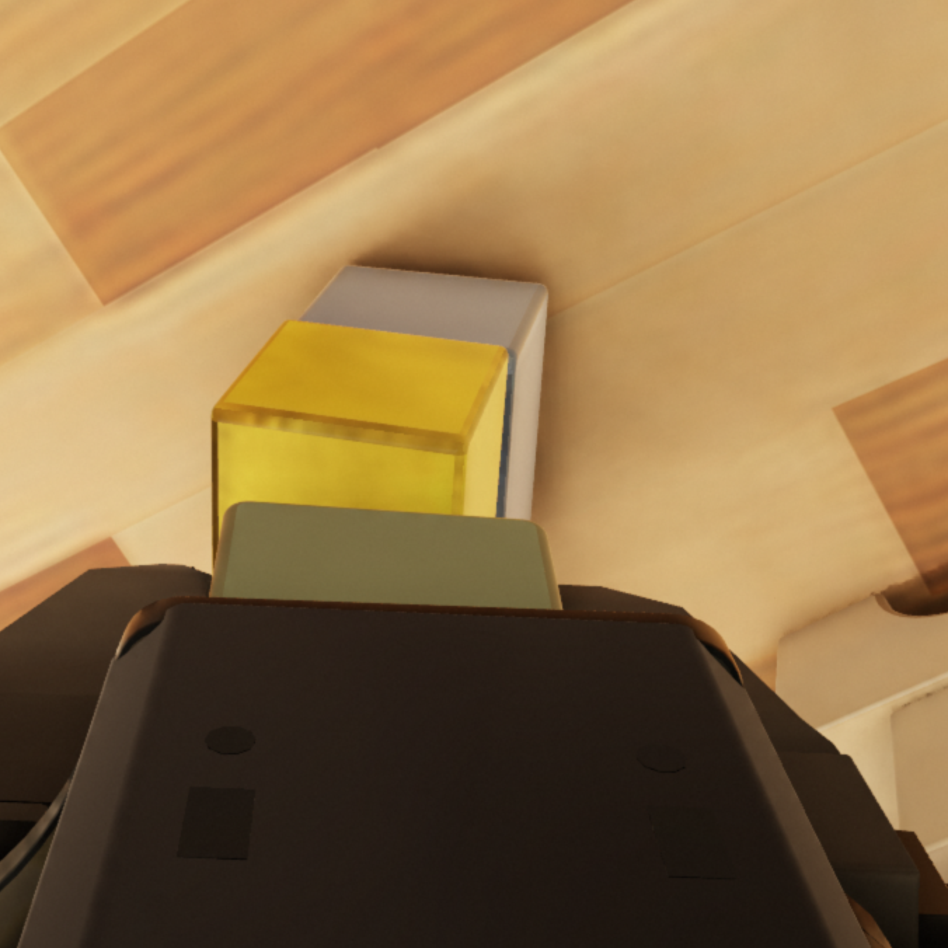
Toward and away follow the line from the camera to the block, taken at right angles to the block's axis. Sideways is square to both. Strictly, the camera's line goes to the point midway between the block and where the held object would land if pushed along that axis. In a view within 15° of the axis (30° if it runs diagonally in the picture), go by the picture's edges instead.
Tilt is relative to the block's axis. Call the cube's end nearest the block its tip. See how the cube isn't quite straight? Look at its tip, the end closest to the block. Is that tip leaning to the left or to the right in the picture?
Left

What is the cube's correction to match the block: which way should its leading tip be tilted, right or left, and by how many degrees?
Right, 14 degrees

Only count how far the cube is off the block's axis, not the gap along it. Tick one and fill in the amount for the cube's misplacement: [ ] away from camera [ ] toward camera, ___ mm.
Toward camera, 20.6 mm

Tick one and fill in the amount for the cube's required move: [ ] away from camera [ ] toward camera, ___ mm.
Away from camera, 20.6 mm

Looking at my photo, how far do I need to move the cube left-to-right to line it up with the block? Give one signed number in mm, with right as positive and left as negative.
-3.2 mm

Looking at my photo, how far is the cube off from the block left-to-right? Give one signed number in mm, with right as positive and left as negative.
+3.2 mm

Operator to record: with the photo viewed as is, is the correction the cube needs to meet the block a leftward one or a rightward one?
Leftward

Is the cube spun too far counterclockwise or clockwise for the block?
Clockwise
